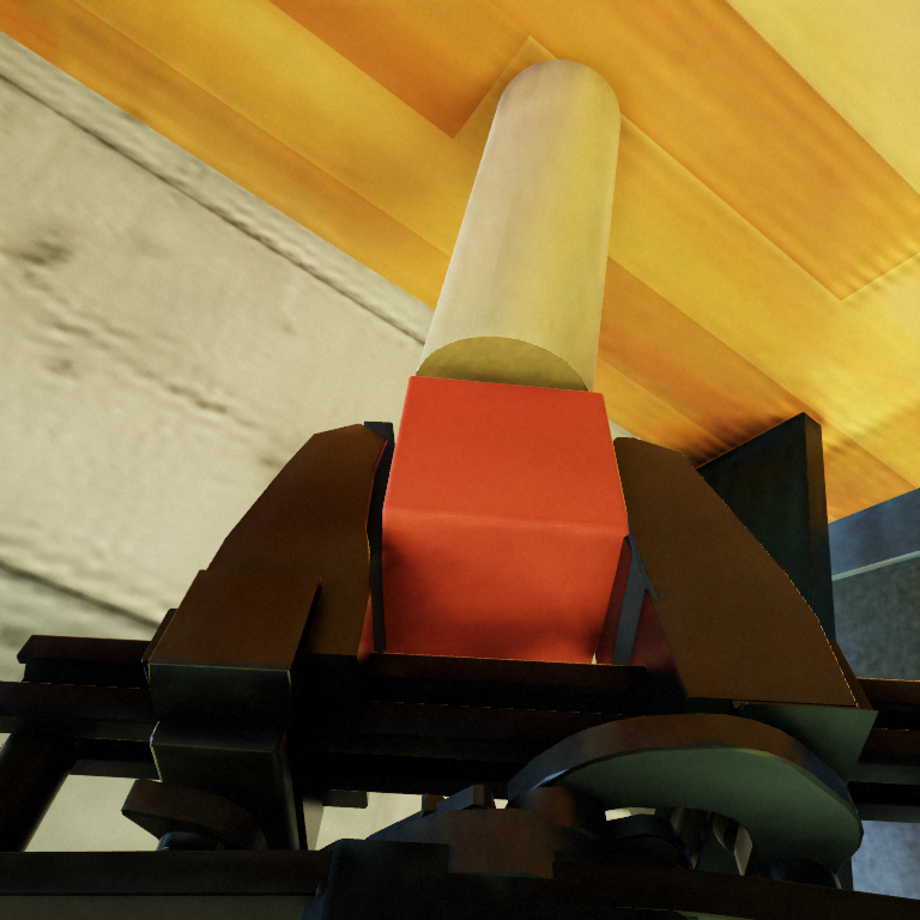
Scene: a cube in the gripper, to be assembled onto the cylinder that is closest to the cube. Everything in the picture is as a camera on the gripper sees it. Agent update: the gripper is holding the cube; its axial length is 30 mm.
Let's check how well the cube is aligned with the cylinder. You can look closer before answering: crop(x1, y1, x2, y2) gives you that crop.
crop(320, 180, 820, 680)
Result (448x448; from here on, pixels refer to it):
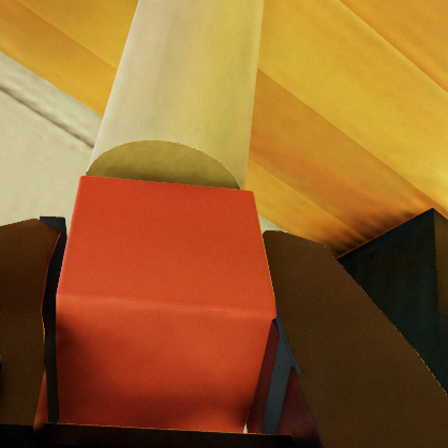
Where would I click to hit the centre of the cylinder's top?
(162, 199)
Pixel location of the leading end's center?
(157, 251)
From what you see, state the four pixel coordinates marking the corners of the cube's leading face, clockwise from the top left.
(79, 172), (254, 188), (224, 318), (74, 305)
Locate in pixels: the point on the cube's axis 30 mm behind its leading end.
(156, 377)
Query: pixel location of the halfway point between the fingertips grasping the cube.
(156, 283)
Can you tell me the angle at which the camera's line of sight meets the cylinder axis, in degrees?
49°
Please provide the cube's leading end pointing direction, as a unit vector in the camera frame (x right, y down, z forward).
[0.05, -0.60, 0.80]
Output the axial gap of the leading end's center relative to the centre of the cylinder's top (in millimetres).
8.0 mm
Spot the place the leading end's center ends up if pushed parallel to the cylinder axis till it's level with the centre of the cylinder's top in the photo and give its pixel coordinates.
(164, 217)
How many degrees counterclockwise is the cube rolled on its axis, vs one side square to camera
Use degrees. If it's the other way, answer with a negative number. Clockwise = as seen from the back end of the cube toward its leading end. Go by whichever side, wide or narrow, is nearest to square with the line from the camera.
-6
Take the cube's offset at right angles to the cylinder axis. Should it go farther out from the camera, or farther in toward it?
Farther in toward the camera, 5.0 mm.
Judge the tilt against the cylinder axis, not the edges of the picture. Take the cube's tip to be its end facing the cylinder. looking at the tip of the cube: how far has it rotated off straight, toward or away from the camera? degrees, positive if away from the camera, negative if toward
+17°
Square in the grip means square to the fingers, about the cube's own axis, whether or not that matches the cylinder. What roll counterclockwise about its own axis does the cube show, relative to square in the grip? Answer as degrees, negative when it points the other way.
-3
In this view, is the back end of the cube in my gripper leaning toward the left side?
No
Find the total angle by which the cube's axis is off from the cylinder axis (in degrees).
18°
